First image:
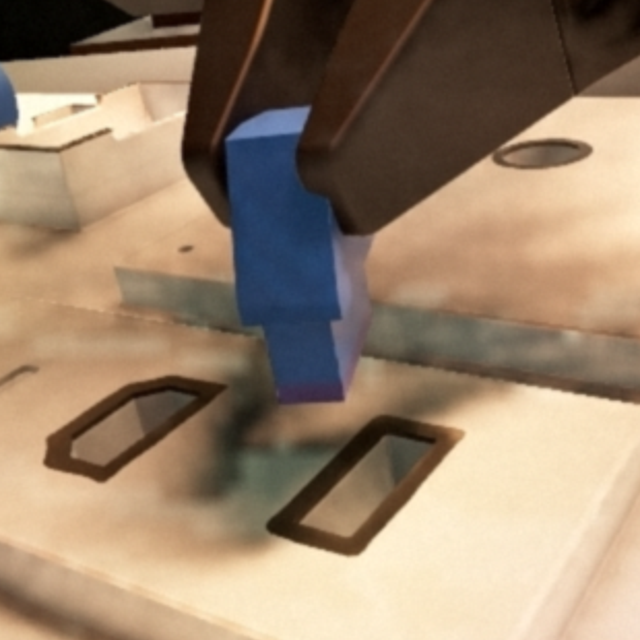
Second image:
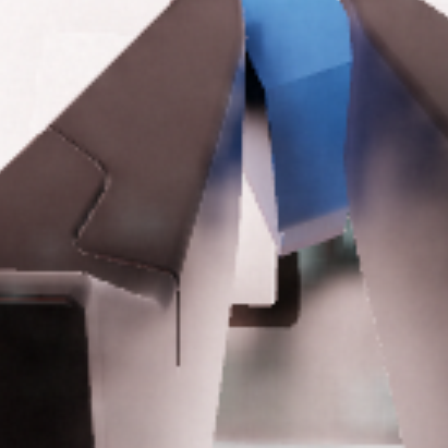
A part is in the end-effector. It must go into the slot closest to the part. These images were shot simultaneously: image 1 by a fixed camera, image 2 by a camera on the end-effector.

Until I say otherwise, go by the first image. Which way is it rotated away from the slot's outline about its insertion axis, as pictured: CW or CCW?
CCW
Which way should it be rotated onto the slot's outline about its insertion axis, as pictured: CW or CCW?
CW
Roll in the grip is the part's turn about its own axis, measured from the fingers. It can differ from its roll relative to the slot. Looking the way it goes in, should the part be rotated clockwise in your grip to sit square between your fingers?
Yes
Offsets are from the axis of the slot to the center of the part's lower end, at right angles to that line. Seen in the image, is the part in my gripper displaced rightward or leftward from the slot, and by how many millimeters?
Leftward, 2.1 mm
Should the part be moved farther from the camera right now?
No
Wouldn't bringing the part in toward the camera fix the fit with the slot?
Yes
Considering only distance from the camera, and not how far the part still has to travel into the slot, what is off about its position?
It is too far from the camera
